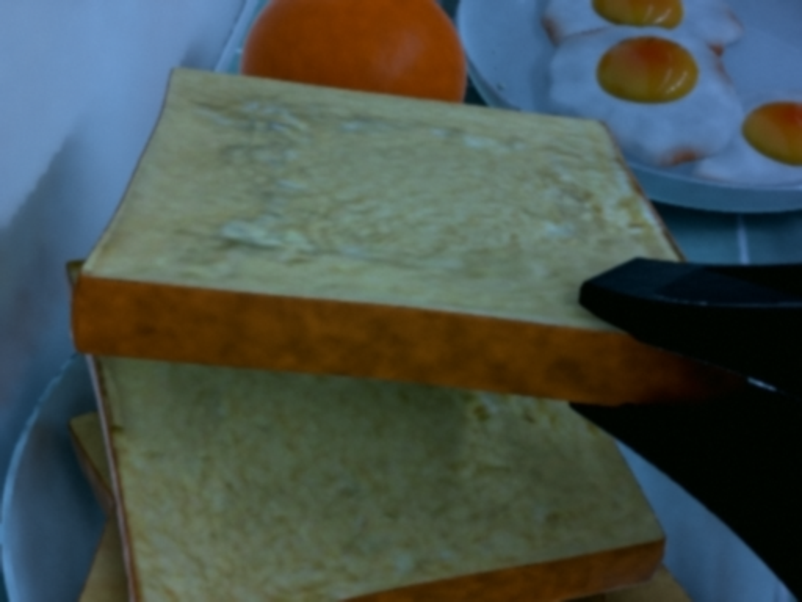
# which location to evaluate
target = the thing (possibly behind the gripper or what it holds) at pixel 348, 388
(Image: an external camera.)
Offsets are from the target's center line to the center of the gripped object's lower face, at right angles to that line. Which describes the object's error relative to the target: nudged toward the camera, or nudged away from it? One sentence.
It's nudged away from the camera.

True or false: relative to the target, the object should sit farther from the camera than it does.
False

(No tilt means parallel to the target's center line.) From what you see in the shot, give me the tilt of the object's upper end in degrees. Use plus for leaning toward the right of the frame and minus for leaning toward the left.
3°

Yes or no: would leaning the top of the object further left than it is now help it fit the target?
yes

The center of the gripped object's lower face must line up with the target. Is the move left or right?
left

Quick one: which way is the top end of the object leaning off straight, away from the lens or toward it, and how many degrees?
Away from the lens, 14°

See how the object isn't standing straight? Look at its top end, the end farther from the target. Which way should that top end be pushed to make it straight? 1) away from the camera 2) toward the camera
2

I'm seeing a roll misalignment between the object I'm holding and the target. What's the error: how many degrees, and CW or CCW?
15° CW

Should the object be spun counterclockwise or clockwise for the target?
Counterclockwise
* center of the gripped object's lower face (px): (397, 246)
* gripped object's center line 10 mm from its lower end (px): (404, 204)
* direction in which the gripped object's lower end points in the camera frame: [-0.15, 0.87, 0.47]
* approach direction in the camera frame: [-0.09, 0.74, 0.66]
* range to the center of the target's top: 28.4 cm
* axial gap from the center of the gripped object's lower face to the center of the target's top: 34.9 mm
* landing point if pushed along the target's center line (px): (384, 363)
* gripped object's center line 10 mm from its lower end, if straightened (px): (401, 209)
